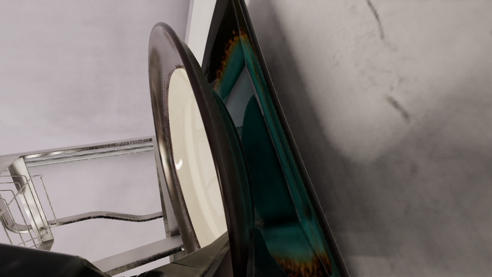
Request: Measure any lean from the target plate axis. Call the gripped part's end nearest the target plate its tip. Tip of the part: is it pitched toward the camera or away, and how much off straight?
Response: Away, 2°

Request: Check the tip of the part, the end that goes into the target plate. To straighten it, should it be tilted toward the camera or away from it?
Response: Toward the camera

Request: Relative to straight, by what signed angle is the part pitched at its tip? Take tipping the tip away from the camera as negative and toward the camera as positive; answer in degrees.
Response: -2°

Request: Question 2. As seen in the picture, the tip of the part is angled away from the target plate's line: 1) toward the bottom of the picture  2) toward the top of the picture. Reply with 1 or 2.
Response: 2

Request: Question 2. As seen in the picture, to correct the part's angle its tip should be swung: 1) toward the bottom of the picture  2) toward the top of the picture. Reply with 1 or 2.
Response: 1
